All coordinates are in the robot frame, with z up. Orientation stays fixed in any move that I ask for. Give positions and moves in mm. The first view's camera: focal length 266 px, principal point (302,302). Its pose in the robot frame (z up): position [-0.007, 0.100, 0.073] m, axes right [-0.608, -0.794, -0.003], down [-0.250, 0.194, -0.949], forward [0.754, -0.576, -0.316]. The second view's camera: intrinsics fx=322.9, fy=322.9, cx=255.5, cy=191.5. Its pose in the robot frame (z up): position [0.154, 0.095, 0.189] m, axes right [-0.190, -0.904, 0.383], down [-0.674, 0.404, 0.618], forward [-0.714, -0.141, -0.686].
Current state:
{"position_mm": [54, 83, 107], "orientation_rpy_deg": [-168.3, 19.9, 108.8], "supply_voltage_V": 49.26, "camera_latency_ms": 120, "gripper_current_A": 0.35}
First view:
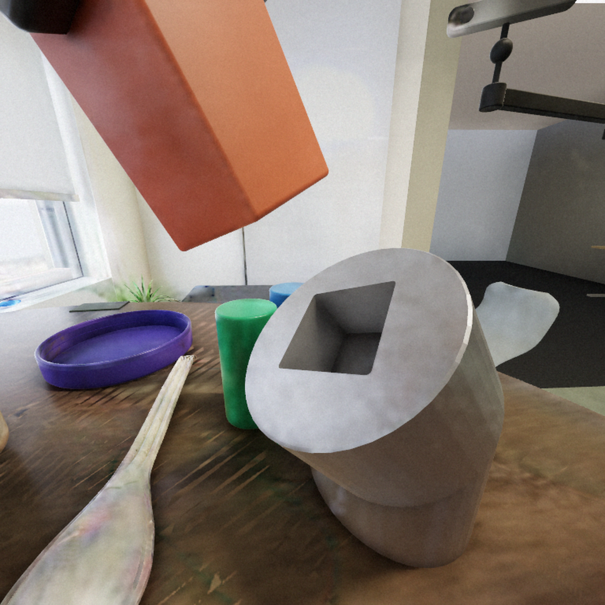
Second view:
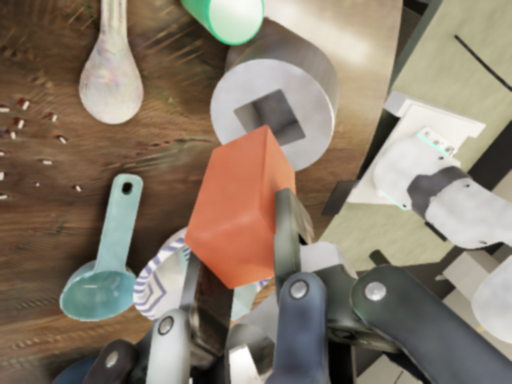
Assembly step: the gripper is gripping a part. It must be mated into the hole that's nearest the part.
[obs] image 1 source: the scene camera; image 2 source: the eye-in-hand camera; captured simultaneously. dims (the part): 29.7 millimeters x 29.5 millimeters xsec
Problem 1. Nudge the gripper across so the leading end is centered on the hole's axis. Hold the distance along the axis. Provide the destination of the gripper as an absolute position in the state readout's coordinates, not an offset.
[52, 85, 106]
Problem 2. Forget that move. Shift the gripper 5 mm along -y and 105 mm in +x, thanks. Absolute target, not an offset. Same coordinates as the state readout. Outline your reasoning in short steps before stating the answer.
Now at [54, 83, 107]
Move by [105, -5, 0]
x: 54 + 105 = 159
y: 83 - 5 = 78
z: 107 + 0 = 107
Answer: [159, 78, 107]
